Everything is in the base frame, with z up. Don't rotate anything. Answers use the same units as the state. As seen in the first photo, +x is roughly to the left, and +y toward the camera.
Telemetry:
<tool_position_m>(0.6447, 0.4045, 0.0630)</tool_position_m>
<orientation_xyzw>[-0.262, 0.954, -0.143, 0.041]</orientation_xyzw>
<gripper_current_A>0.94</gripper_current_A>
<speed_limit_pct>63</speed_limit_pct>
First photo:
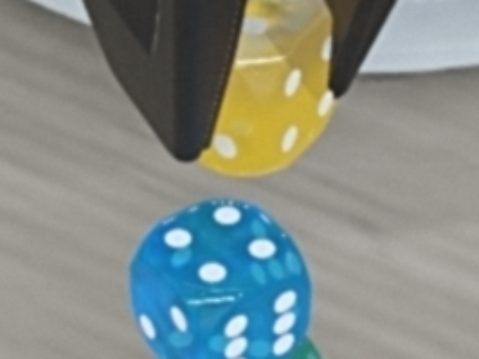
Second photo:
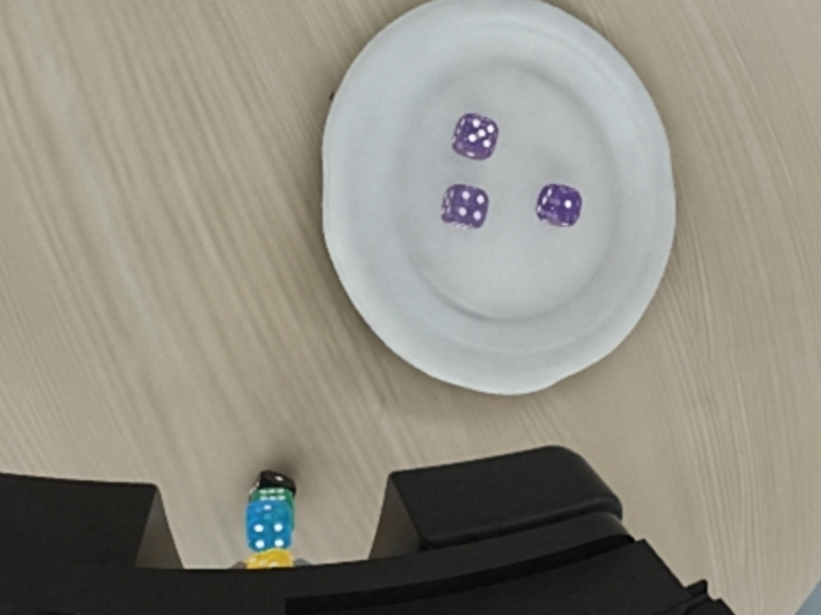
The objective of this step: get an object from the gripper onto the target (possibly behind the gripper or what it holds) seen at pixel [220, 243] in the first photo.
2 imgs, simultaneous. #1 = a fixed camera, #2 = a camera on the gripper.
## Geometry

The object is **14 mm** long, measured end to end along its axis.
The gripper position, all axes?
(0.6447, 0.4045, 0.0630)
